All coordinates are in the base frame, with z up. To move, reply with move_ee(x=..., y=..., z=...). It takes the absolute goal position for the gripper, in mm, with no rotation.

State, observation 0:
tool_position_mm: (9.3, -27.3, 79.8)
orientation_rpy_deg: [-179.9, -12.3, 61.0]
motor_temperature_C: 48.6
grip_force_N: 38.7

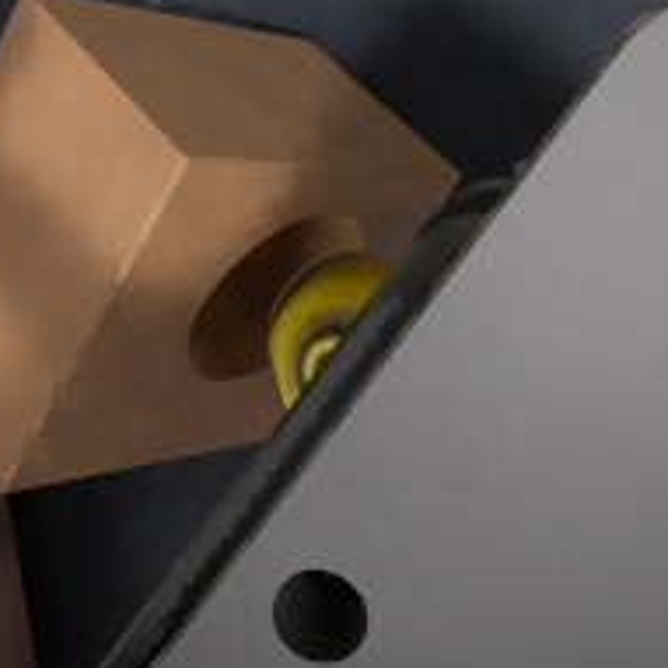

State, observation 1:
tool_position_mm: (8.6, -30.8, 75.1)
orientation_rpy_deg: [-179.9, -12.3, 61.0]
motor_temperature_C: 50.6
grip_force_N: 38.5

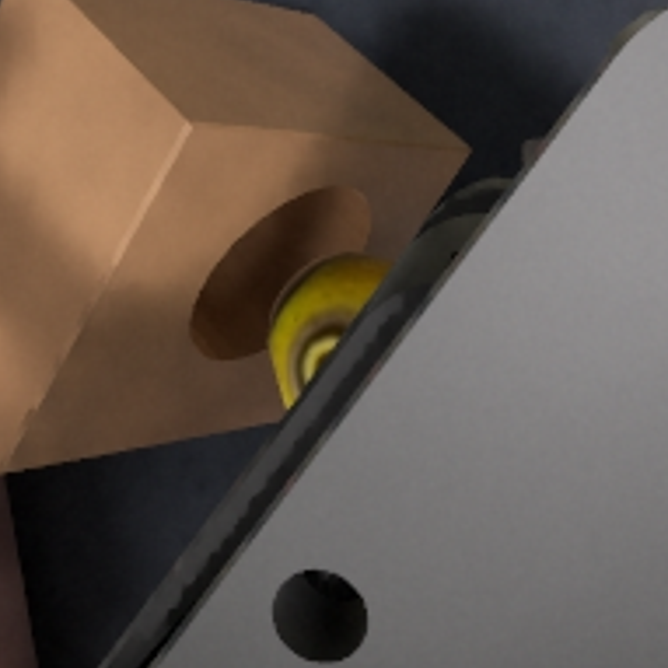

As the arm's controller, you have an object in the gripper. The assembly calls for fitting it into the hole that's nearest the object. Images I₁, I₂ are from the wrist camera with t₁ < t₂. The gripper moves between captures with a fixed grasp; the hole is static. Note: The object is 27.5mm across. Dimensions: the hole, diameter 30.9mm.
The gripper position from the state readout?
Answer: (8.6, -30.8, 75.1)
